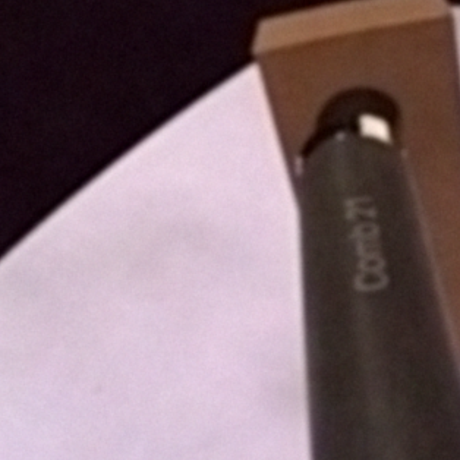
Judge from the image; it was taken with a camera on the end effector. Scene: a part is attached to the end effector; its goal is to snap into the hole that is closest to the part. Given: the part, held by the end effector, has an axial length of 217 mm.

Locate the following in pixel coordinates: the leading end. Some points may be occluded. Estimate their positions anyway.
(350, 158)
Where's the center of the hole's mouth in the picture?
(359, 127)
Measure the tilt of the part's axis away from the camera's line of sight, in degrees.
28
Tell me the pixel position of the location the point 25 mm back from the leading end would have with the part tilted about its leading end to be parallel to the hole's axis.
(359, 222)
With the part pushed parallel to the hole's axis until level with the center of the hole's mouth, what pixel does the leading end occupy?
(343, 99)
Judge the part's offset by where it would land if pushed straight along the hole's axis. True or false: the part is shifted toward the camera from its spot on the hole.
True
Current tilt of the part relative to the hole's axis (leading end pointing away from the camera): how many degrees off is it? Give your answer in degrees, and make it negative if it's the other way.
-5
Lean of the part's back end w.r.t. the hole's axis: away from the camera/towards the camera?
Away
